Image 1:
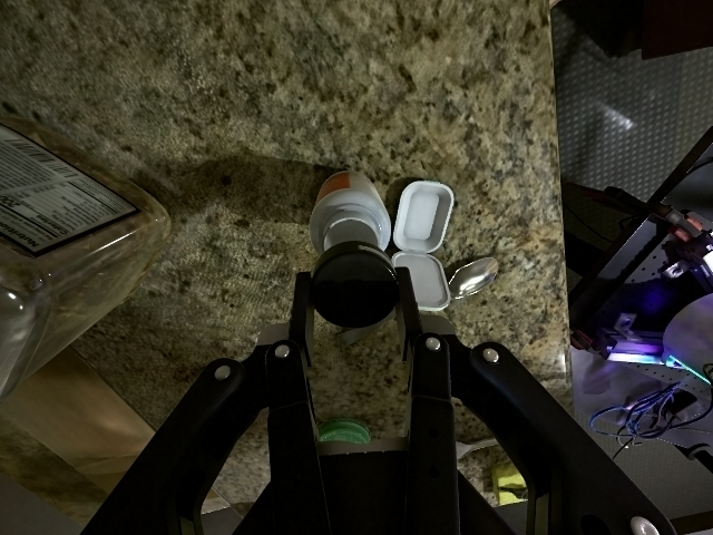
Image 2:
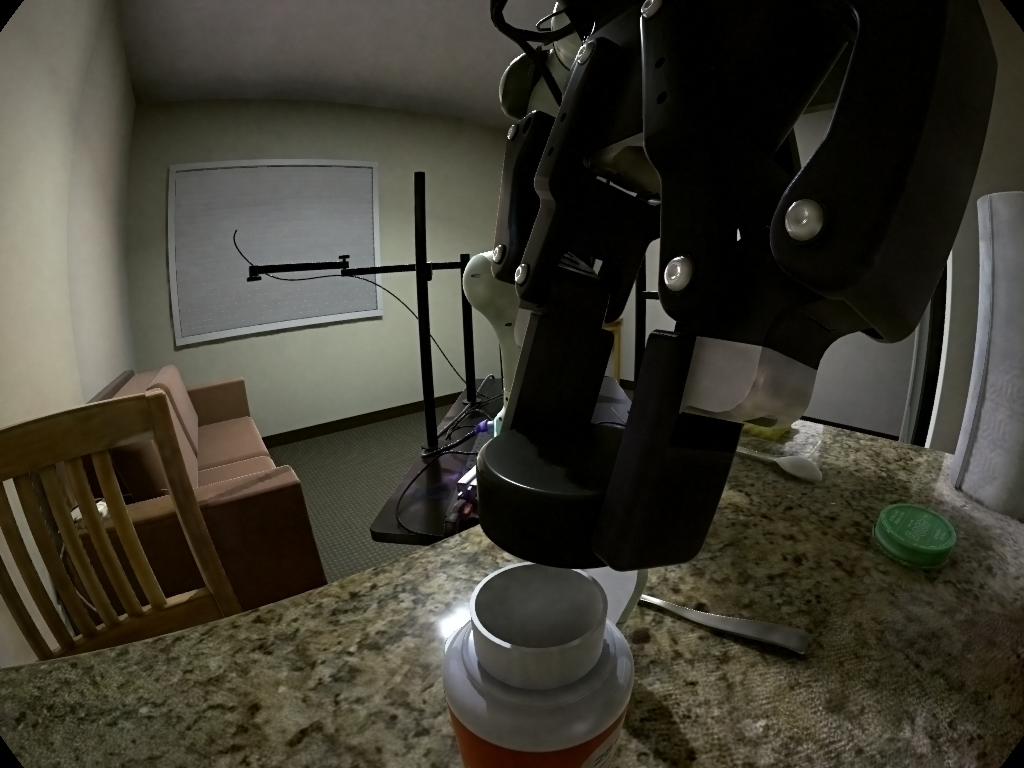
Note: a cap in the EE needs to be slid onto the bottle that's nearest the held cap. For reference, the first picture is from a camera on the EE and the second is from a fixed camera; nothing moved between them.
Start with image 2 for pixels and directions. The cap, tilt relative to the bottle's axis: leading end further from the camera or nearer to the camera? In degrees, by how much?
Nearer, 0.6 degrees
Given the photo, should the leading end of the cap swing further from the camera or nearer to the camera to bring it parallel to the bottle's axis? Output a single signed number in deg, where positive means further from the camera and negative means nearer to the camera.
0.6
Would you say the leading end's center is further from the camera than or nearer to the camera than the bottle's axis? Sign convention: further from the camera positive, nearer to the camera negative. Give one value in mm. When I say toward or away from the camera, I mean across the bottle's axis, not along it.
4.5
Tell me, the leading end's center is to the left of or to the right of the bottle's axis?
Right
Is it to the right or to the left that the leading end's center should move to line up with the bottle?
Left
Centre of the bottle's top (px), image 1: [351, 245]
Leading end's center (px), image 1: [354, 278]
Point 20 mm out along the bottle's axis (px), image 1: [352, 261]
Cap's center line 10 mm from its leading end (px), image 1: [354, 289]
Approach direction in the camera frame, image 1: [-0.04, -0.43, 0.90]
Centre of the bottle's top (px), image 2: [538, 601]
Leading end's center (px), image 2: [572, 513]
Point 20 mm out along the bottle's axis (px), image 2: [538, 531]
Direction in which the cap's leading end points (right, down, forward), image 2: [0.01, 0.97, 0.23]
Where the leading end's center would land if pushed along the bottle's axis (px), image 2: [569, 589]
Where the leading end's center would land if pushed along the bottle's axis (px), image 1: [352, 260]
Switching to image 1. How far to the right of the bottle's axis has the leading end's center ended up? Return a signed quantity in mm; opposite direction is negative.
0.4
